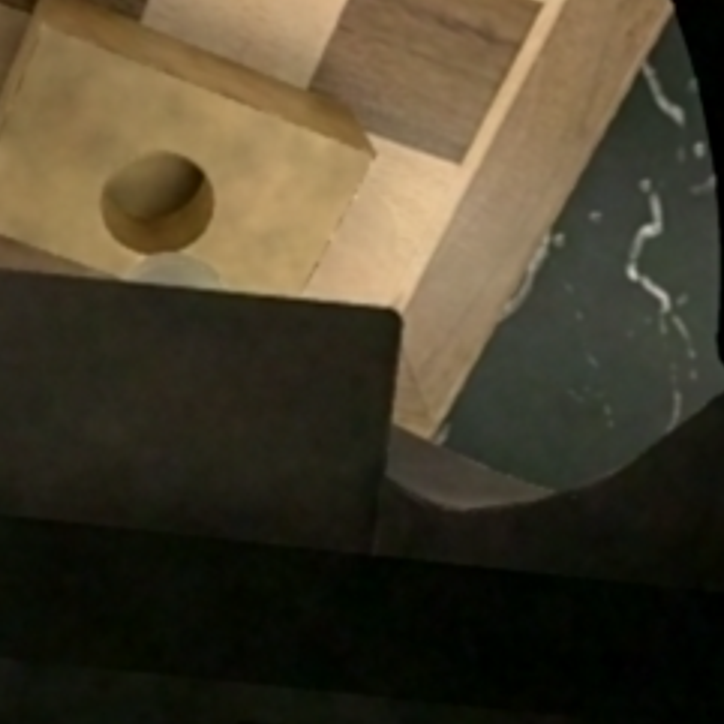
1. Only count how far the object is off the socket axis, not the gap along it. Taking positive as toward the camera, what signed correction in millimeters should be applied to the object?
+1.8 mm

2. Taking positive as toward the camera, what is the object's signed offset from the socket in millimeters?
-1.8 mm

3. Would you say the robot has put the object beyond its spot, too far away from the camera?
Yes

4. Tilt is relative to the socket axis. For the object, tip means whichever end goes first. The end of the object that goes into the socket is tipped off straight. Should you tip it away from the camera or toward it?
toward

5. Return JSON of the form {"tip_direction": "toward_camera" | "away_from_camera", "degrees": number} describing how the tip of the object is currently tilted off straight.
{"tip_direction": "away_from_camera", "degrees": 7}
